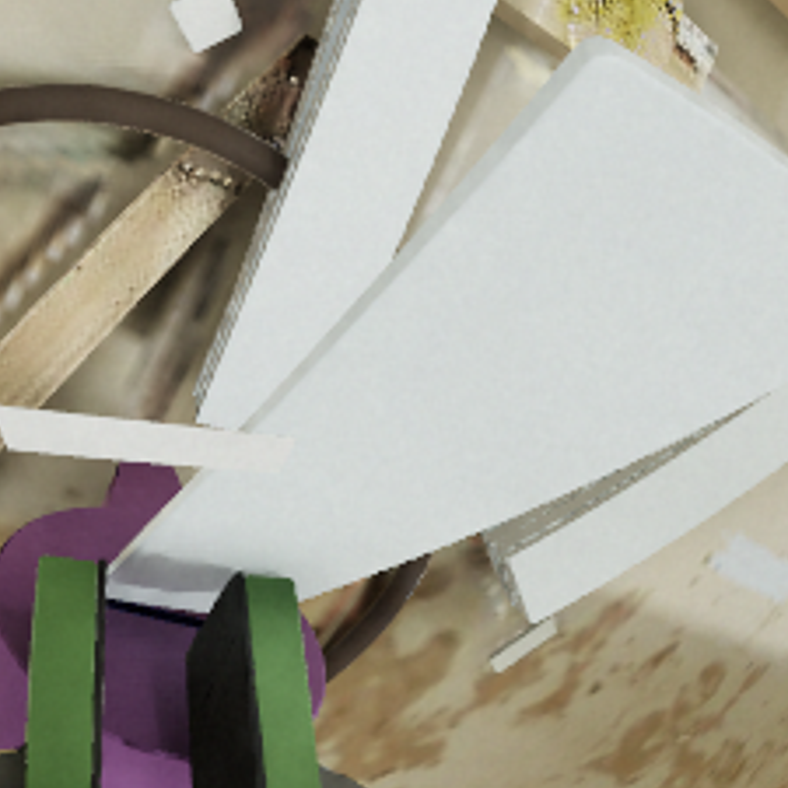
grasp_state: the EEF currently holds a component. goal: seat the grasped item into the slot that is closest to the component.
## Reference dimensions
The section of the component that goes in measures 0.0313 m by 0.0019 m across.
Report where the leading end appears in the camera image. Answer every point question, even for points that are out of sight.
(171,603)

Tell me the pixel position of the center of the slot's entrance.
(166,616)

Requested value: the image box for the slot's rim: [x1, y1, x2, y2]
[82, 591, 247, 638]

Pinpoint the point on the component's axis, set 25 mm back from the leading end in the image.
(212,580)

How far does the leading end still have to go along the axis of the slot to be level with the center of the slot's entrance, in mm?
2 mm

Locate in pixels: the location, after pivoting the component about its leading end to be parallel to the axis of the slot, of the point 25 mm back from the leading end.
(226,495)

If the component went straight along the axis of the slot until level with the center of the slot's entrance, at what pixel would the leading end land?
(168,610)

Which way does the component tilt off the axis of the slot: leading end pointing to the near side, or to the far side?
Far side

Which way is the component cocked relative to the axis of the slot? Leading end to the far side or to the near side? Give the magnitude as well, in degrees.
39° to the far side

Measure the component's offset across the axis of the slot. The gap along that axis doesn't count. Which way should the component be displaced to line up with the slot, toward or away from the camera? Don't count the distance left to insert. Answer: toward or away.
toward

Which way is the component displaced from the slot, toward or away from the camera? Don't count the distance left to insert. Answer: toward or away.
away

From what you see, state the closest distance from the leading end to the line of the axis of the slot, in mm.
2
